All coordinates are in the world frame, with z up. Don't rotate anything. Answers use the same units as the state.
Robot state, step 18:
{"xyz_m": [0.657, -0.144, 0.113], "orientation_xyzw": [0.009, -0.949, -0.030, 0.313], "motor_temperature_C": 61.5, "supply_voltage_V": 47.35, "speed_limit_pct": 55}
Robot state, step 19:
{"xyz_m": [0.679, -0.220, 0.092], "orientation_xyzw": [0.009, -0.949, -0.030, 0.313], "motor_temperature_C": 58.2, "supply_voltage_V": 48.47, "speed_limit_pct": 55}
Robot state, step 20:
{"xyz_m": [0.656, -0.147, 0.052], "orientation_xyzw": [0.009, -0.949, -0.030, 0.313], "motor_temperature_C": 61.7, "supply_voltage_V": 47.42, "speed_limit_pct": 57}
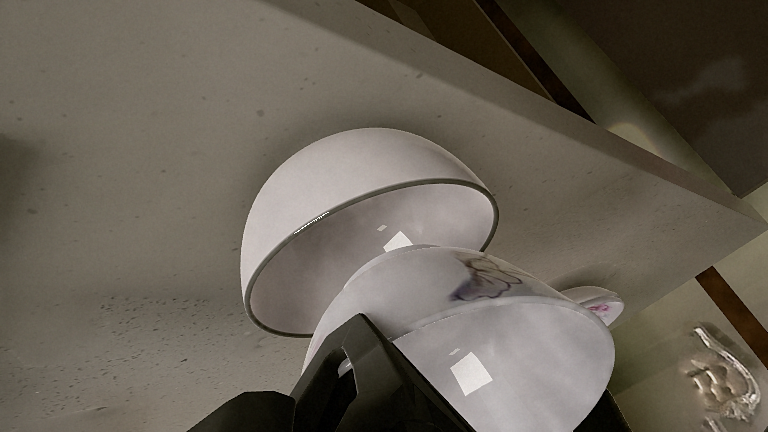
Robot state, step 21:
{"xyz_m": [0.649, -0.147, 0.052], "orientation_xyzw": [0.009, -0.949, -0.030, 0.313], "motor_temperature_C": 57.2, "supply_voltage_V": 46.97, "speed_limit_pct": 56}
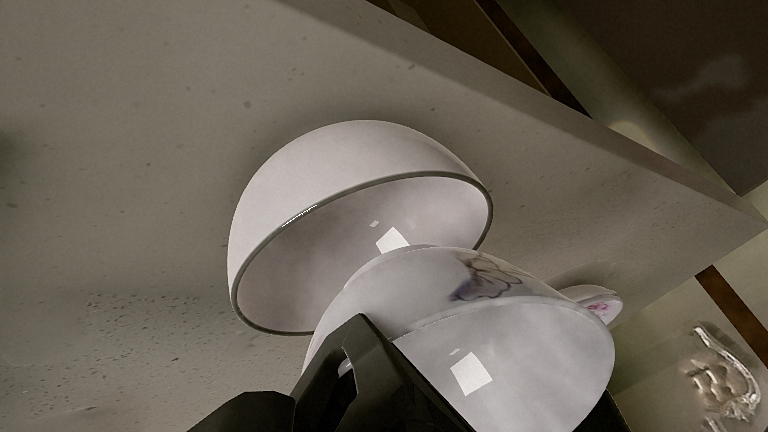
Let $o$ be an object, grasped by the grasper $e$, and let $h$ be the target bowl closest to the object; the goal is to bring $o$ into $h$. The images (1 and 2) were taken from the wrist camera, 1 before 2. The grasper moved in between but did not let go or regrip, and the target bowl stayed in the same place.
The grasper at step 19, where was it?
[0.679, -0.220, 0.092]
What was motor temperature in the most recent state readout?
57.2 C
